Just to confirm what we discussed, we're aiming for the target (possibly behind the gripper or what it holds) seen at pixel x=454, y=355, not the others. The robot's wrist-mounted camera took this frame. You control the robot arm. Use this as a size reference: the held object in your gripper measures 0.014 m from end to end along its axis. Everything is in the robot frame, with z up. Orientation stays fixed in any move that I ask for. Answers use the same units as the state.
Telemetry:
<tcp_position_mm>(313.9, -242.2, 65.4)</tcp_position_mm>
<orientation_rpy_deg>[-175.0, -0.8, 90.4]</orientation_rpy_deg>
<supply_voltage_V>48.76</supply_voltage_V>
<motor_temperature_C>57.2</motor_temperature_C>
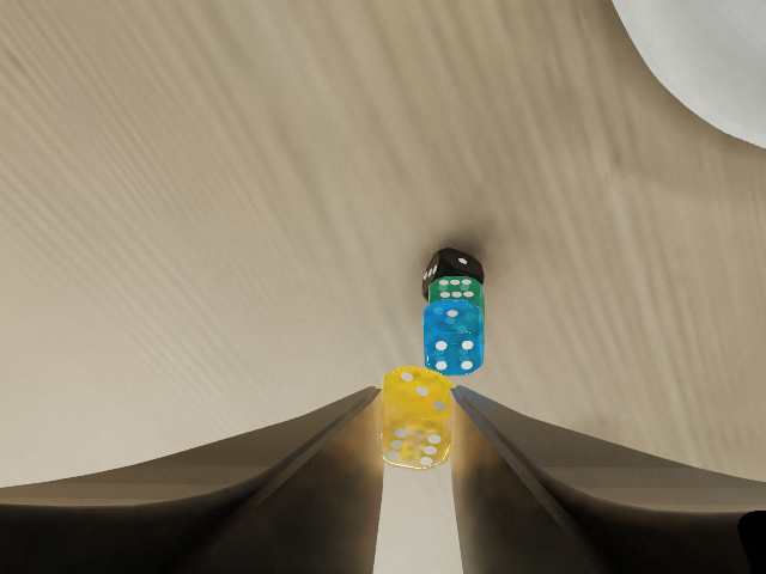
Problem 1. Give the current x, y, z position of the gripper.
(313.9, -242.2, 65.4)
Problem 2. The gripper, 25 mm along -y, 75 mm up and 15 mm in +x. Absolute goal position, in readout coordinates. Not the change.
(328.9, -267.2, 140.4)
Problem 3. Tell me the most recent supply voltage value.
48.76 V
